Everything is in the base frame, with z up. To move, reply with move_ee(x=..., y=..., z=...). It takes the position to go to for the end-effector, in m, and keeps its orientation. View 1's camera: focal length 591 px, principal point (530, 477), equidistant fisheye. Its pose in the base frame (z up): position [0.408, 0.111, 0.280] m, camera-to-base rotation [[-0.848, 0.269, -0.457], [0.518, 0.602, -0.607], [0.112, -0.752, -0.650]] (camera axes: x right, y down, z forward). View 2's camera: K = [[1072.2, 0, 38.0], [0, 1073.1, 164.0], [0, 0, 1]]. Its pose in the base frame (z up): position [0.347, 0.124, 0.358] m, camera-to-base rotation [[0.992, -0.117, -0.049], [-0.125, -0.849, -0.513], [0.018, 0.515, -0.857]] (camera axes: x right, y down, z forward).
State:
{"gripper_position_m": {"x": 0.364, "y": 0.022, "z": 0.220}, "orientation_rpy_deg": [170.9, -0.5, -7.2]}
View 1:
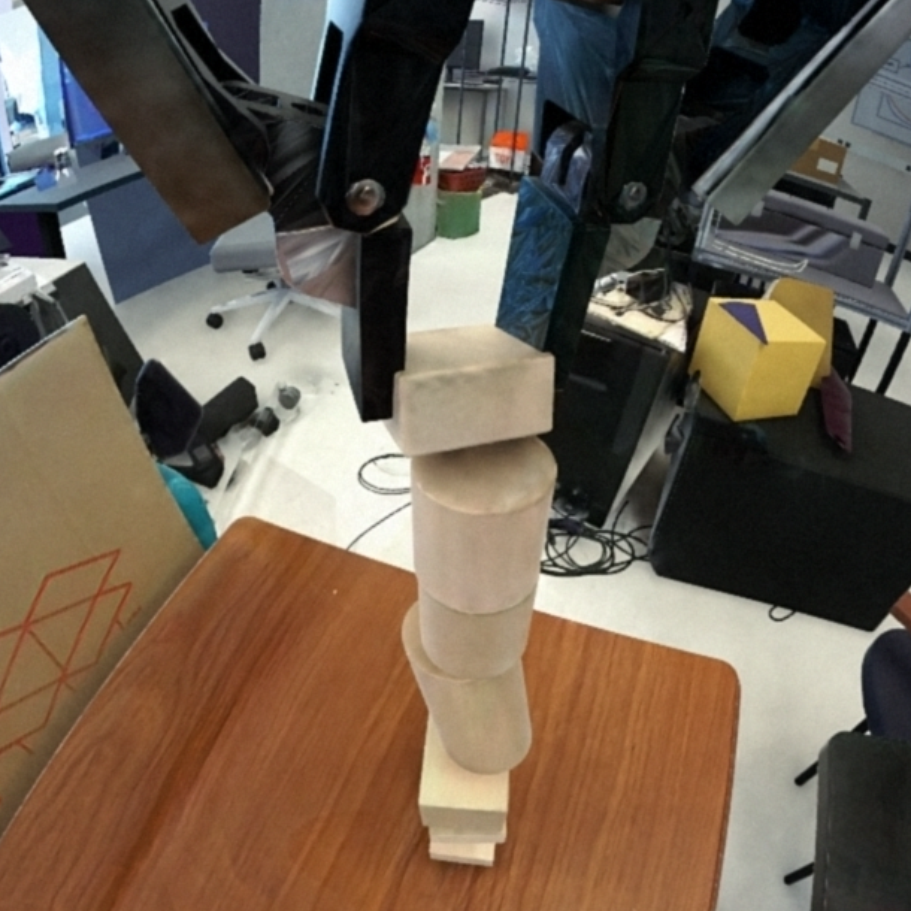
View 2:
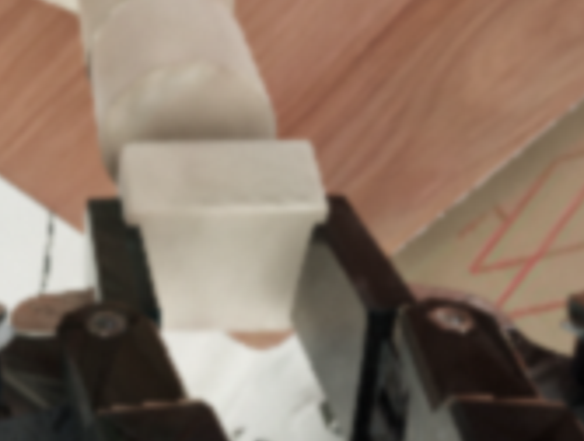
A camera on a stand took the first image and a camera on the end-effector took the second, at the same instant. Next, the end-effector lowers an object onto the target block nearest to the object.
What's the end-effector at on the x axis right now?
0.364 m

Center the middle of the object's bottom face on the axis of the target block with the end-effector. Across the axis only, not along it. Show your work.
Now at {"x": 0.364, "y": 0.022, "z": 0.220}
Move by {"x": -0.002, "y": 0.009, "z": 0.000}
x: 0.364 - 0.002 = 0.362
y: 0.022 + 0.009 = 0.031
z: 0.220 + 0.000 = 0.220
Final answer: move_ee(x=0.362, y=0.031, z=0.220)

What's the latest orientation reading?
[170.9, -0.5, -7.2]
